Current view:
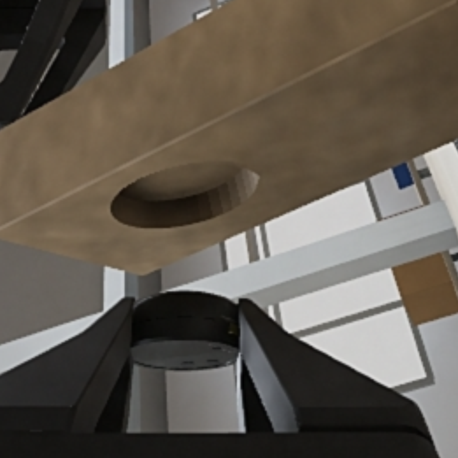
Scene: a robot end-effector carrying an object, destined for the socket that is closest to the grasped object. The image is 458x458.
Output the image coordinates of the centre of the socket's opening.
(186, 197)
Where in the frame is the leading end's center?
(184, 302)
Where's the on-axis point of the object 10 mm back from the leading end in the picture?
(183, 344)
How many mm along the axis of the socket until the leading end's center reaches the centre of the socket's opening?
18.1 mm
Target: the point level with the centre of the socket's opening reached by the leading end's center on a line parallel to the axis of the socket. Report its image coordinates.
(171, 232)
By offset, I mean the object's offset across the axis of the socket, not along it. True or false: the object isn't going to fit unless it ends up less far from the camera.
True
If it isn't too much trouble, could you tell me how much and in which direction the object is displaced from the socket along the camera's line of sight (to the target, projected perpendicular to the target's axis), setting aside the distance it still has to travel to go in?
20.2 mm away from the camera
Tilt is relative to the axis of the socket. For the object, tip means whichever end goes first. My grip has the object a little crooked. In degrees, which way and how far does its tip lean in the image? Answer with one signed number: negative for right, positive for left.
-11.2°
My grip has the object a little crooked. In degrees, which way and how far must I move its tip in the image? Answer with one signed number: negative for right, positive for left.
11.2°
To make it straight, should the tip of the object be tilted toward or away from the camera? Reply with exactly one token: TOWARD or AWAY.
TOWARD
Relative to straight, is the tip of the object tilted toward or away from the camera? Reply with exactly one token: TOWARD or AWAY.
AWAY
